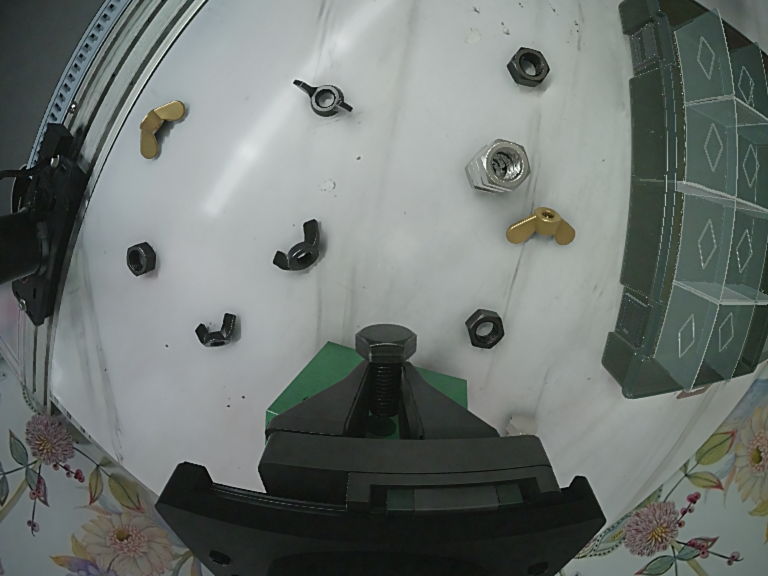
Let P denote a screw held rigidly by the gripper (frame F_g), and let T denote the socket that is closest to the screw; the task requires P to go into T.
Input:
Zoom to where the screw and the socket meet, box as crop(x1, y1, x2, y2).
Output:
crop(290, 280, 470, 460)
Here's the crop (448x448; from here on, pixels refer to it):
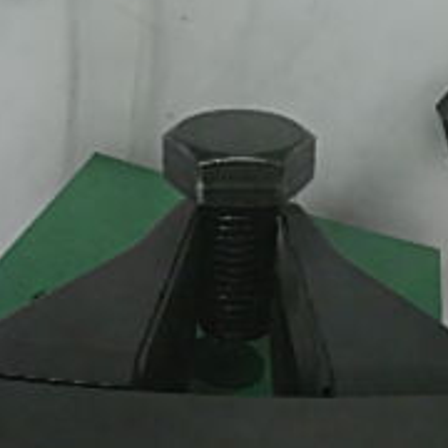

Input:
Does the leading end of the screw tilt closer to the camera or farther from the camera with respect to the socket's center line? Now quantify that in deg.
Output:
1.9° closer

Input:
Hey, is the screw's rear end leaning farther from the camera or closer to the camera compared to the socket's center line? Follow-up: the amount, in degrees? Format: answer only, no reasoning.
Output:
1.9° farther

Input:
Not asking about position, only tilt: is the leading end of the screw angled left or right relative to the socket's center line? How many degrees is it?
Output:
11.6° right

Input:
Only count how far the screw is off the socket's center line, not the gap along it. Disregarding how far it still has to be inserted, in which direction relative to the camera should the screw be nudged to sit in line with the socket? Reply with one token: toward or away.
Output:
away

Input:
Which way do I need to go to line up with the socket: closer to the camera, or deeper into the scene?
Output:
Deeper into the scene.

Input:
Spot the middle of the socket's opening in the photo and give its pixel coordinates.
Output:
(224, 361)

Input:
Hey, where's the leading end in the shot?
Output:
(237, 324)

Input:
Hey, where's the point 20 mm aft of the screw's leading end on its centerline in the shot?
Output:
(239, 232)

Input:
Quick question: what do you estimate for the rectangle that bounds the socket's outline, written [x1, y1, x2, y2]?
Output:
[182, 335, 265, 389]

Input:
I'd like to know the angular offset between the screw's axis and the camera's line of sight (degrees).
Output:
55.8

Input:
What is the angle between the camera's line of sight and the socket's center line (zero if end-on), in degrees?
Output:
50.4

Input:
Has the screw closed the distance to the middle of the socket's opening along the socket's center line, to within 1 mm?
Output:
No

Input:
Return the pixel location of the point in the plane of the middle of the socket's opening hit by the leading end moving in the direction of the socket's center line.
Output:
(224, 369)

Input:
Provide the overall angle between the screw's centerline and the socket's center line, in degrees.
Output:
11.8
